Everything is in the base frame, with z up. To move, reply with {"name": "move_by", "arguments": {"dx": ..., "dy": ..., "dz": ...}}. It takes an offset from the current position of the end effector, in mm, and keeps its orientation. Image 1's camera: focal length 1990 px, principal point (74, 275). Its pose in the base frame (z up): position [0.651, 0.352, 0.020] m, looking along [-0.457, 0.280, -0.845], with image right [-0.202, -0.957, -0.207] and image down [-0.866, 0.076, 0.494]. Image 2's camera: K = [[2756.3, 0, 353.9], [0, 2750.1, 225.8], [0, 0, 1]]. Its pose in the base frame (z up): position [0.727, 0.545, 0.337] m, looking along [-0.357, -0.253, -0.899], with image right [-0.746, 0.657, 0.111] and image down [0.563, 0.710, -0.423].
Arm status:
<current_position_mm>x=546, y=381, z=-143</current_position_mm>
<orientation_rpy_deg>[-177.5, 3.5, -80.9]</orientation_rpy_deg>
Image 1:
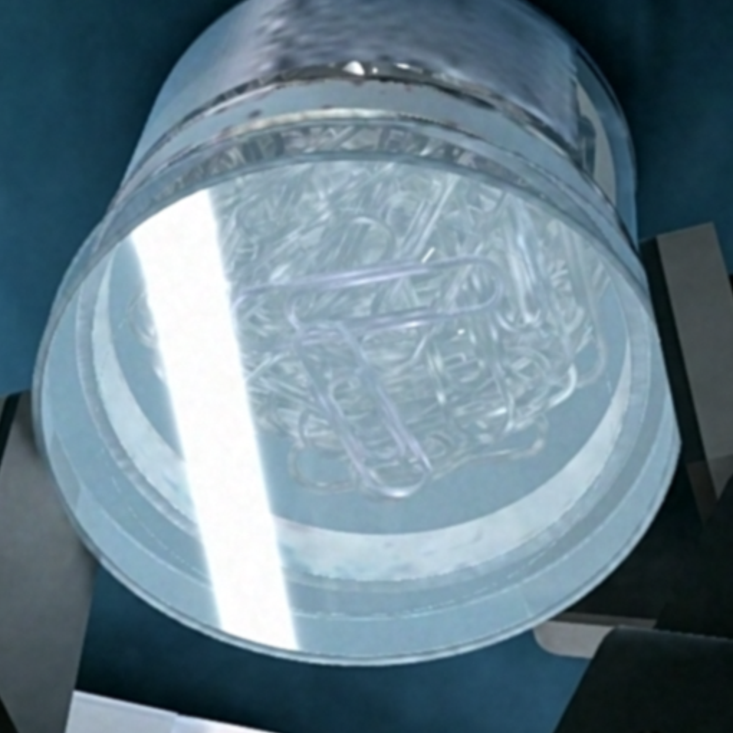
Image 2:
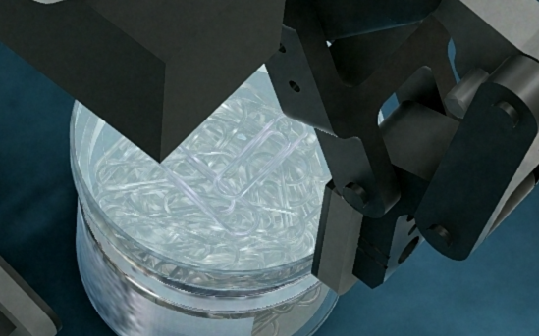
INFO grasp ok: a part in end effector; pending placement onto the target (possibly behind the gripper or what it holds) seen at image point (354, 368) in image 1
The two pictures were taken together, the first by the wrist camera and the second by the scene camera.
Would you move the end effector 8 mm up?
{"name": "move_by", "arguments": {"dx": 0, "dy": 0, "dz": 8}}
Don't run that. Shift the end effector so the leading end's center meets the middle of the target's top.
{"name": "move_by", "arguments": {"dx": 0, "dy": 0, "dz": -4}}
